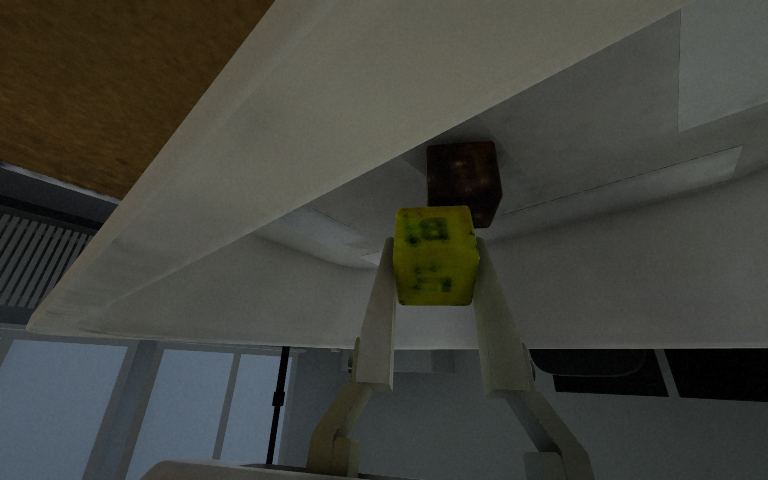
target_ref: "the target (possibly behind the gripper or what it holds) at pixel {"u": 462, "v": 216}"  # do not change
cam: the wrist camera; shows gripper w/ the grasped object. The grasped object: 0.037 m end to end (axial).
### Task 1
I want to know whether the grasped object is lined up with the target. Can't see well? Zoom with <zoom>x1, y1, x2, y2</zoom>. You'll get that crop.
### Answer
<zoom>280, 160, 550, 430</zoom>
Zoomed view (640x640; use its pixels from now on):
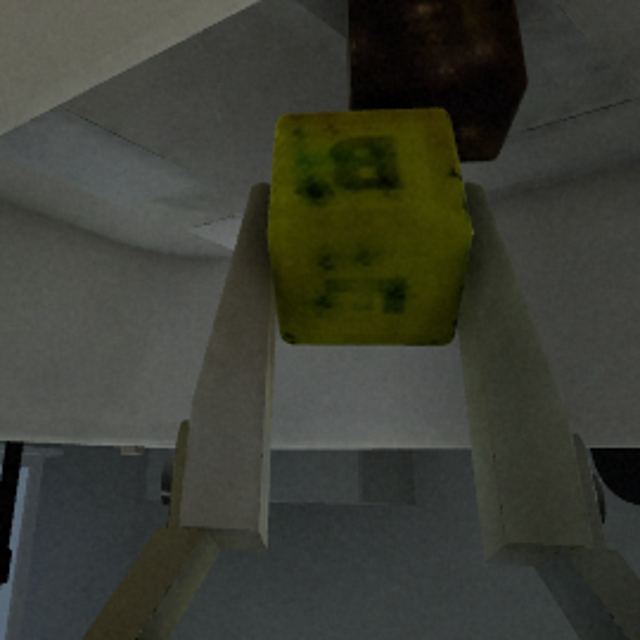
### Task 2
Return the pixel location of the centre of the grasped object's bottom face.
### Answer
[360, 168]
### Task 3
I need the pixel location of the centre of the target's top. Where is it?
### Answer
[431, 133]
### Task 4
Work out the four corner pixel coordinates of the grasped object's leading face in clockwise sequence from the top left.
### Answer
[276, 109], [448, 102], [435, 220], [287, 222]
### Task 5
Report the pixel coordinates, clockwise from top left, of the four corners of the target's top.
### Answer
[354, 97], [529, 88], [496, 164], [353, 169]
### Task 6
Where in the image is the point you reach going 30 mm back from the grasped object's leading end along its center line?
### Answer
[366, 271]
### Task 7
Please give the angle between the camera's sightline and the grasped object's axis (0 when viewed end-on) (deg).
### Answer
43°
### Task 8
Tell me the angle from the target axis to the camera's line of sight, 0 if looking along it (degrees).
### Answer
62°
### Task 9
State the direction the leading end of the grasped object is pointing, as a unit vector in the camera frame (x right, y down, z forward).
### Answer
[0.08, -0.71, 0.70]
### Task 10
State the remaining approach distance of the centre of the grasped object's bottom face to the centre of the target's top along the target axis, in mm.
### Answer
8.0 mm
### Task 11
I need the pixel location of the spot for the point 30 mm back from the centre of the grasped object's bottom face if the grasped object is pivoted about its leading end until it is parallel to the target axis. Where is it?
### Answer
[366, 296]
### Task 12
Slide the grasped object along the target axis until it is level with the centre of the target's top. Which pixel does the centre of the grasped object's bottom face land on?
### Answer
[359, 137]
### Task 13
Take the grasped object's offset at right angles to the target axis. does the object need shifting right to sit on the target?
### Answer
yes
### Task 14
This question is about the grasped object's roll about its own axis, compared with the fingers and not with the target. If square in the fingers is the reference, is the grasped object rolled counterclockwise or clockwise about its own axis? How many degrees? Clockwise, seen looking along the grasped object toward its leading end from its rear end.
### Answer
counterclockwise, 2°
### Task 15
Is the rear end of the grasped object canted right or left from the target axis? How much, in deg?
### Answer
right, 1°
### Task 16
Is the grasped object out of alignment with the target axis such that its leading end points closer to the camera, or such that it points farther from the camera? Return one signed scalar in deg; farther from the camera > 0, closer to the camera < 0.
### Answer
21
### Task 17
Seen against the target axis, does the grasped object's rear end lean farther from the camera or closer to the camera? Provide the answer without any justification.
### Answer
closer
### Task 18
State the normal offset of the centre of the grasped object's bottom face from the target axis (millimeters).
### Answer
16.4 mm
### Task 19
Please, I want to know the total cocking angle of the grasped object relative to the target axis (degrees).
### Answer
21°
